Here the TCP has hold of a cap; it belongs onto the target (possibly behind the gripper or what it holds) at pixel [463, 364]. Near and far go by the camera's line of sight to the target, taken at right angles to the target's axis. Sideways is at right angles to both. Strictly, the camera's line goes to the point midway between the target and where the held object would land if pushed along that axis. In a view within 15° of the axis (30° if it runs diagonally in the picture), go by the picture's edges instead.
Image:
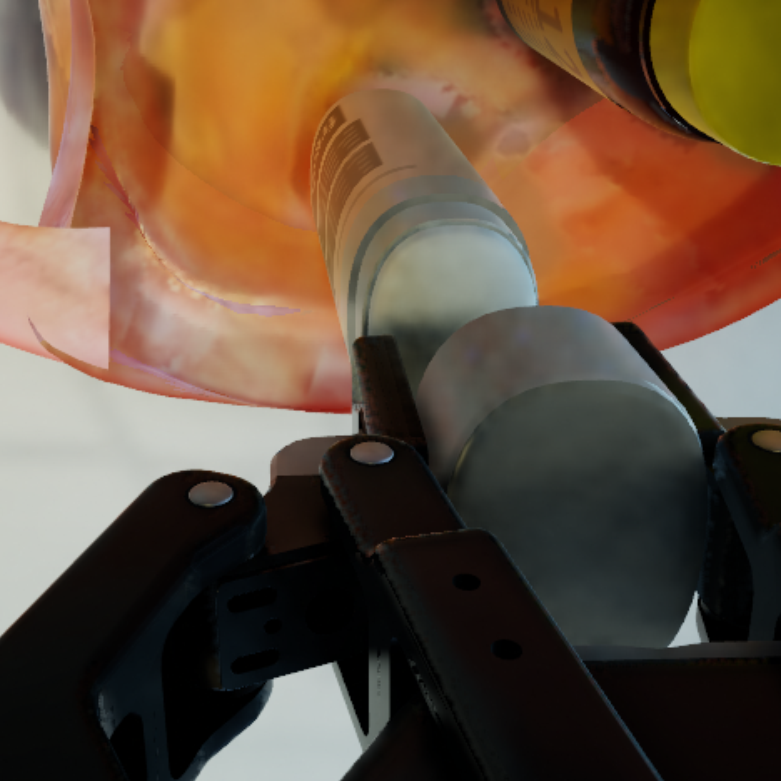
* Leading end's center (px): (526, 457)
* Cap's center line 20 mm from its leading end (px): (571, 543)
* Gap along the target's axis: 25.1 mm
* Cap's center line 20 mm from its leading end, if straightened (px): (572, 545)
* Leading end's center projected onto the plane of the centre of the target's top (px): (483, 373)

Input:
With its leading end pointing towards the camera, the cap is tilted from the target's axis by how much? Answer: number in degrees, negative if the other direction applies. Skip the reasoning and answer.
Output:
-1

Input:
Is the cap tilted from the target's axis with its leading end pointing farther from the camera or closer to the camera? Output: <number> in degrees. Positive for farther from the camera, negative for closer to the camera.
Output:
1

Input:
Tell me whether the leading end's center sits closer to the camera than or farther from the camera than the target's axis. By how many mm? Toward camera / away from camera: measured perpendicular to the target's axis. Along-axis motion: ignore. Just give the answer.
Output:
Farther, 3.0 mm

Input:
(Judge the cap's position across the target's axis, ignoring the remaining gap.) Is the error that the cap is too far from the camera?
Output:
Yes

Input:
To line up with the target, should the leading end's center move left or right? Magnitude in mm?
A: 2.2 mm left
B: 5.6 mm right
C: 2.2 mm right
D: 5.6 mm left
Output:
A
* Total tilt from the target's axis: 1°
